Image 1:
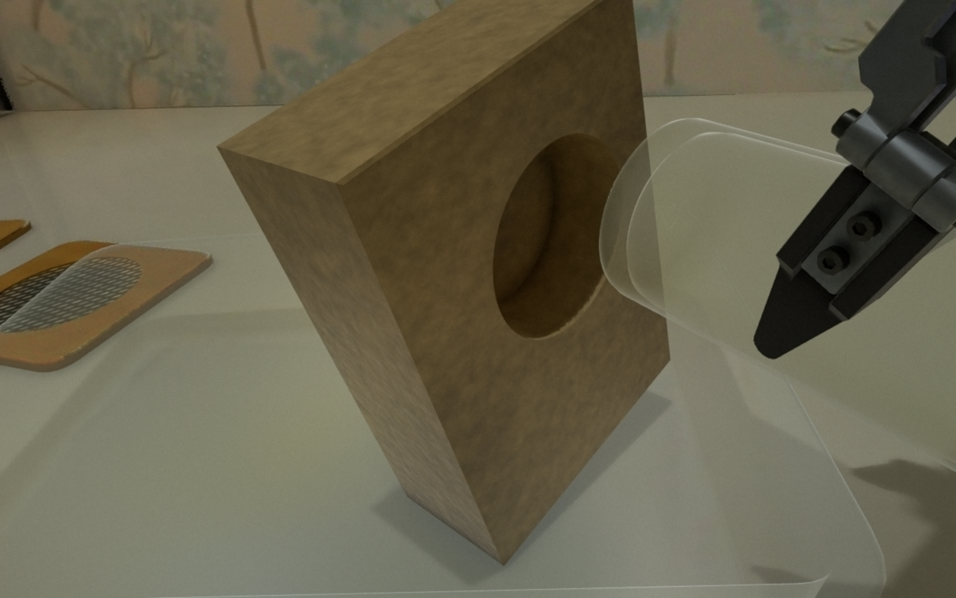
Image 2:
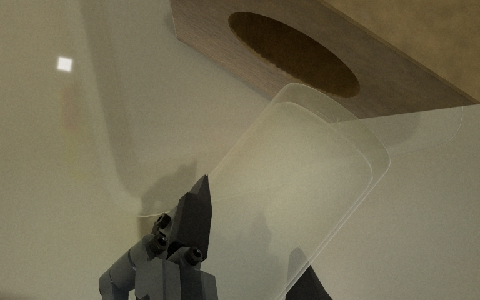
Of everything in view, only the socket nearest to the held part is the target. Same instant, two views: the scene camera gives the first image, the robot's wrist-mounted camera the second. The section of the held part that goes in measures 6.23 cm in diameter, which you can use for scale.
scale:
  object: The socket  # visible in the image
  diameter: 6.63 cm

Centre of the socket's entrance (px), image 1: [564, 240]
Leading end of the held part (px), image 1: [658, 208]
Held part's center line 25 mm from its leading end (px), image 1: [721, 233]
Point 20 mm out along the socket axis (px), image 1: [617, 256]
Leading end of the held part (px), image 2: [338, 122]
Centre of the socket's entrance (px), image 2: [292, 58]
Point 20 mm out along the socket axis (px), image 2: [269, 96]
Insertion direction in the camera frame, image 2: [0.50, -0.86, 0.03]
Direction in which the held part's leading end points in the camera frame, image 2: [0.64, -0.77, 0.03]
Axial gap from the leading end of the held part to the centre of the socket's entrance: 11.8 mm
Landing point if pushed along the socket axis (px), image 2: [350, 101]
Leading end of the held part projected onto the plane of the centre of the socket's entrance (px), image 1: [628, 201]

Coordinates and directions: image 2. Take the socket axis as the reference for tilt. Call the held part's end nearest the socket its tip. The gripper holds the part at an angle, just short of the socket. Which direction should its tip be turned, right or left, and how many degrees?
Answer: Left, 10 degrees

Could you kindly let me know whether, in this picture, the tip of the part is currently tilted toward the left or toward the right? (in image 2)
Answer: The tip is tilted toward the right.

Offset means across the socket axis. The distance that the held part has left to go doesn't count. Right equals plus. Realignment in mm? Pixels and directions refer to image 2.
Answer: -33.3 mm

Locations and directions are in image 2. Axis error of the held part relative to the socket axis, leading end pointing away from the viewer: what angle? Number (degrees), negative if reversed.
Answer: +1

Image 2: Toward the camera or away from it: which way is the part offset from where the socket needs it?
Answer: Away

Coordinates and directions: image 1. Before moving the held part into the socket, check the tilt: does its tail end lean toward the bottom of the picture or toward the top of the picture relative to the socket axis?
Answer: Down

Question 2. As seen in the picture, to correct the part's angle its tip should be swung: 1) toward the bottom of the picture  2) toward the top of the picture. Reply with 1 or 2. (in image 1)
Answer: 1
